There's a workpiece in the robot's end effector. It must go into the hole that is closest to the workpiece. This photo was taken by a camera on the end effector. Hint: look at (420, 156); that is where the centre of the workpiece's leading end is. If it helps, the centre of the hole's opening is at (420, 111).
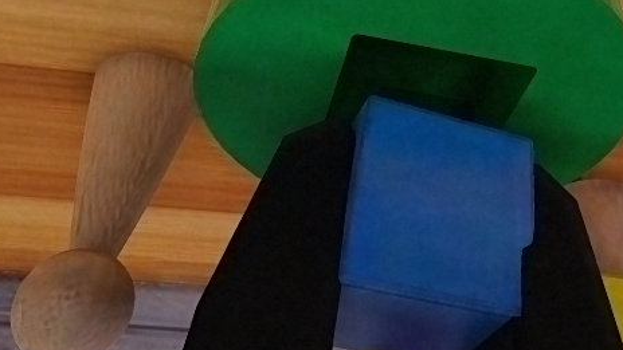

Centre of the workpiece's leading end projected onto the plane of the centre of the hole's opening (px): (421, 127)
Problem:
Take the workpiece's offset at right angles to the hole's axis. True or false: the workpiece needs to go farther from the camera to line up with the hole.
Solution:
False
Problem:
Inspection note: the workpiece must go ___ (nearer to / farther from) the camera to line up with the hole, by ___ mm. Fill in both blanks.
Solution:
Nearer to, 4.8 mm
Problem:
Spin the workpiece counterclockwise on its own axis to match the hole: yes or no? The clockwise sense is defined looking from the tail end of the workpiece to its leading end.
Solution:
Yes
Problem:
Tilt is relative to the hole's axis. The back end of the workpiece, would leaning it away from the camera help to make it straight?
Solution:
No
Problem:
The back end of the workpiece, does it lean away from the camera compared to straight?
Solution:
Yes
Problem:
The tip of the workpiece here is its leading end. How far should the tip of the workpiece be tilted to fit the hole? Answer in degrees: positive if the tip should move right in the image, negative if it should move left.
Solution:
-5°
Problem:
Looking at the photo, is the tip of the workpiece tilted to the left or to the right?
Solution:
To the right.
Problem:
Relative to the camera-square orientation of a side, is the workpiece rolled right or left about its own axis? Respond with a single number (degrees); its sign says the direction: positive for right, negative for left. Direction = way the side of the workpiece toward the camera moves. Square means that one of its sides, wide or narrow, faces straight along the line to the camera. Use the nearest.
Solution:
18
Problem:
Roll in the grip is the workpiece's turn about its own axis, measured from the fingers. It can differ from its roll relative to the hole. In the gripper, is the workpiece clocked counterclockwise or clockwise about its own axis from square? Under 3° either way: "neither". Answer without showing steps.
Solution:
Clockwise
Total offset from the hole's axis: 4.8 mm
